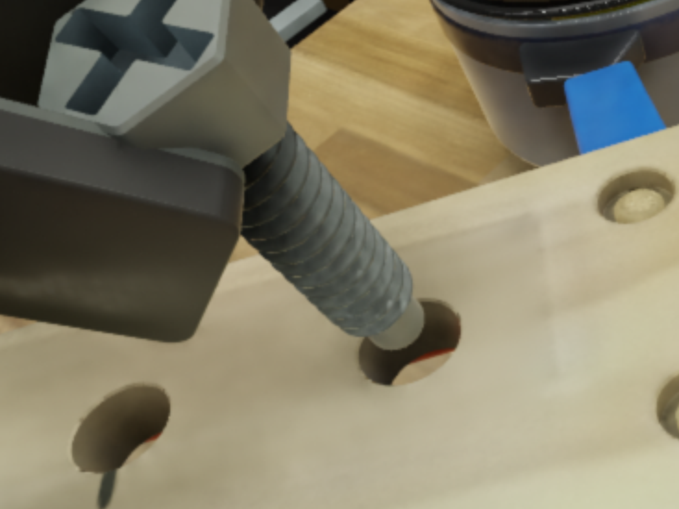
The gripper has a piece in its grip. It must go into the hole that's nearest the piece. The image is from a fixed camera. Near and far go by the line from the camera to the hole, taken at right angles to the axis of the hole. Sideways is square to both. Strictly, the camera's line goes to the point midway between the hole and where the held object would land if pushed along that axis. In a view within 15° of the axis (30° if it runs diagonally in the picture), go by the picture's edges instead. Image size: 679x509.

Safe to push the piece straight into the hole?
Not yet. Tilt the piece's top 8 degrees right and 11 degrees away from the camera, pivoting on its lower end. Then push it straight in.
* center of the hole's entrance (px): [408, 340]
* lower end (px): [398, 325]
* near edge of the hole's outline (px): [427, 374]
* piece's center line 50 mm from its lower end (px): [143, 50]
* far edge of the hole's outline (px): [390, 309]
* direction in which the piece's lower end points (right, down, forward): [0.27, 0.43, 0.86]
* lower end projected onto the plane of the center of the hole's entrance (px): [409, 343]
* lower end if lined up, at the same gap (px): [397, 322]
